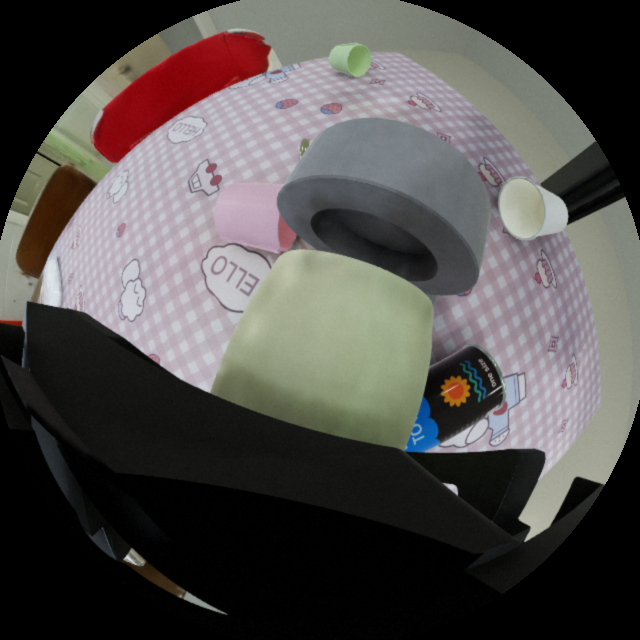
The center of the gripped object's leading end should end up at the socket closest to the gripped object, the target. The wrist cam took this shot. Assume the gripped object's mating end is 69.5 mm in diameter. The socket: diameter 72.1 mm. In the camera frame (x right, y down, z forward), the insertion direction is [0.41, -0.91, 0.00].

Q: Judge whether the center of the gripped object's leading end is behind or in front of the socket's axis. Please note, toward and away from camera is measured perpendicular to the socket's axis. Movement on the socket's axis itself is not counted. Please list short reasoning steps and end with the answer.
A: Leading end at [356, 282], socket at [372, 250]
Gap along the axis ≈ 26.5 mm
Pushed straight in, it lands at [380, 225]
Its miss has a component of 25.2 px toward the viewer
Scale that way ≈ 0.85 px/mm
Offset = 25.2 / 0.85 = 29.6 mm
So: in front
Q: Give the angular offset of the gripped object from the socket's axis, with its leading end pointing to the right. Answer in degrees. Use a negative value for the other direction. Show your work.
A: Leading end at [356, 282]
50 mm back along its center line: [313, 404]
If it were straight, that would be at [303, 400]
The difference has a component of 10.7 px to the right
At about 2.55 px/mm, that's 10.7 / 2.55 = 4.2 mm
Its rear end leans asin(4.2 / 50) = 5° that way, so its leading end points to the left
So: -5
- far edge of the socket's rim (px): [364, 267]
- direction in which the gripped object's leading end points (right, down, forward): [0.33, -0.94, 0.01]
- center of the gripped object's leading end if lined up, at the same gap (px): [353, 294]
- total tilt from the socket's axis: 5°
